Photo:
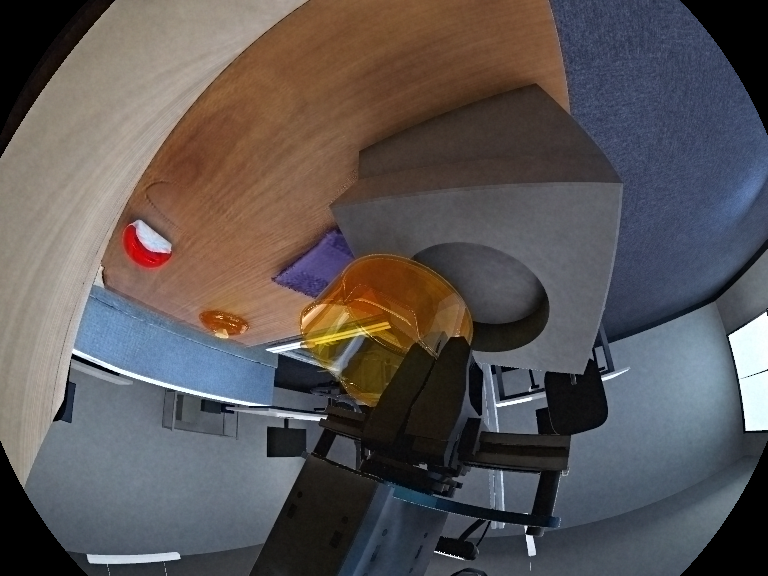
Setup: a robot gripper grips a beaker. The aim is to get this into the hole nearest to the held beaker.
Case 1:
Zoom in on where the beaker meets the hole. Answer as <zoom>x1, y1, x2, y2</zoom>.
<zoom>280, 120, 650, 490</zoom>
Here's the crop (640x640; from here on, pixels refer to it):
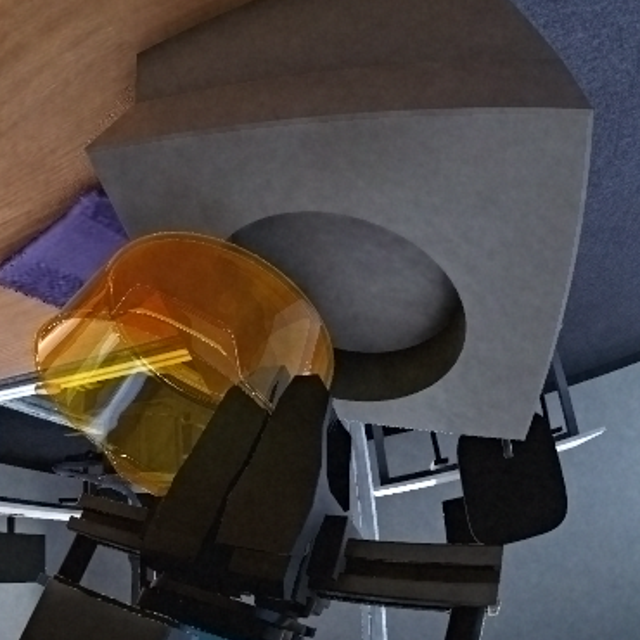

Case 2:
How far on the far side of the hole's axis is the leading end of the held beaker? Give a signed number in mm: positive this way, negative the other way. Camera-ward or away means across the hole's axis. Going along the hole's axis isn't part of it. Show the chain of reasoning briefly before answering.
Leading end at (213, 334), hole at (331, 323)
Gap along the axis ≈ 10.8 mm
Pushed straight in, it lands at (225, 310)
Its miss has a component of 28.8 px further from the camera
Scale that way ≈ 1.96 px/mm
Offset = 28.8 / 1.96 = 14.7 mm
So: +14.7

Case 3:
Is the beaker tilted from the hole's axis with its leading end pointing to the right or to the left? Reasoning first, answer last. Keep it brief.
Leading end at (213, 334)
30 mm back along its center line: (170, 405)
If it were straight, that would be at (173, 410)
The difference has a component of 4.1 px to the left
At about 3.45 px/mm, that's 4.1 / 3.45 = 1.2 mm
Its rear end leans asin(1.2 / 30) = 2° that way, so its leading end points to the right
So: Right

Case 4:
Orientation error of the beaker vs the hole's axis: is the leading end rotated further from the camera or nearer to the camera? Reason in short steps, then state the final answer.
Leading end at (213, 334)
30 mm back along its center line: (170, 405)
If it were straight, that would be at (173, 410)
The difference has a component of 3.4 px nearer to the camera
At about 1.45 px/mm, that's 3.4 / 1.45 = 2.3 mm
Its rear end leans asin(2.3 / 30) = 4° that way, so its leading end points further from the camera
So: Further

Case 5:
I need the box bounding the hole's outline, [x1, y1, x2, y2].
[207, 211, 466, 401]

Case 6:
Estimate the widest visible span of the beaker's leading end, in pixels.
246 px

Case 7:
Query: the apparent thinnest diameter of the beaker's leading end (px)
155 px

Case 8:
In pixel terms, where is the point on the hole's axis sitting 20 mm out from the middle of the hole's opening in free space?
(314, 375)

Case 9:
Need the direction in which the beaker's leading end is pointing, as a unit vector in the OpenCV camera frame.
[0.45, -0.62, 0.64]
